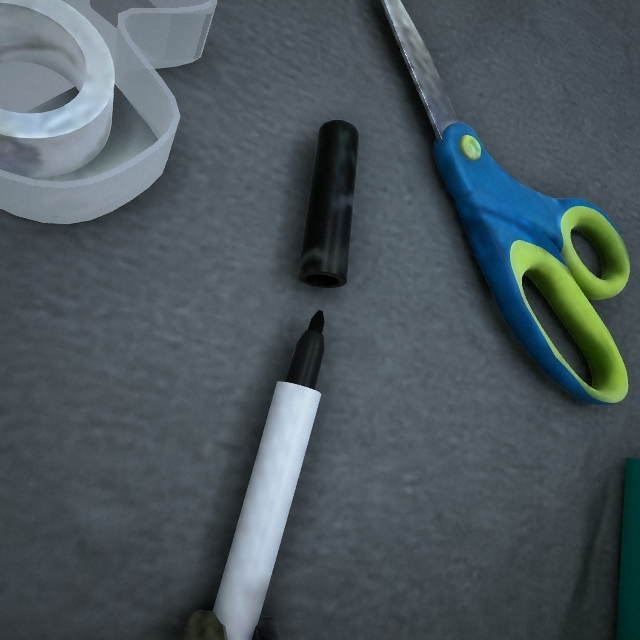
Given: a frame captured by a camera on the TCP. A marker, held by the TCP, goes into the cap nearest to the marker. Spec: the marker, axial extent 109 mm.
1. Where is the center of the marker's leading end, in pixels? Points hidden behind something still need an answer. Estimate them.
(320, 310)
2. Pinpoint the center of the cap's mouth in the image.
(322, 280)
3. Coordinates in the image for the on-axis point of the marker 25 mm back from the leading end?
(297, 395)
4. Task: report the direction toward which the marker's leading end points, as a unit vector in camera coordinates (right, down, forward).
[0.25, -0.92, 0.28]
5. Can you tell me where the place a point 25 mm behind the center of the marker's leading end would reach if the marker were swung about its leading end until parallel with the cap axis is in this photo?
(311, 398)
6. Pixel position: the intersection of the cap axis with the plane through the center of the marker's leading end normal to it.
(318, 312)
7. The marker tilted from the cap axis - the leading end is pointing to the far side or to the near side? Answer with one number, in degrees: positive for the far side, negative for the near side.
3
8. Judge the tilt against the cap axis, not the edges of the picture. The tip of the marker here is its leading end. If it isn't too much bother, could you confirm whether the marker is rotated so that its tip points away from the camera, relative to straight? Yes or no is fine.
Yes
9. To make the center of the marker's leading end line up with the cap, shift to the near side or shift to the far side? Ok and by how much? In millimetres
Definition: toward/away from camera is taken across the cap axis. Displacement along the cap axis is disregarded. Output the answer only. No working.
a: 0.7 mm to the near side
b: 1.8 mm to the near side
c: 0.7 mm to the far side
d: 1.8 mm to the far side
d
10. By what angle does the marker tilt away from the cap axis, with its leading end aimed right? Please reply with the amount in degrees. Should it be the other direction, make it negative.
9
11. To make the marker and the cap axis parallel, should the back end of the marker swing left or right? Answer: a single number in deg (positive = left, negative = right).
-9
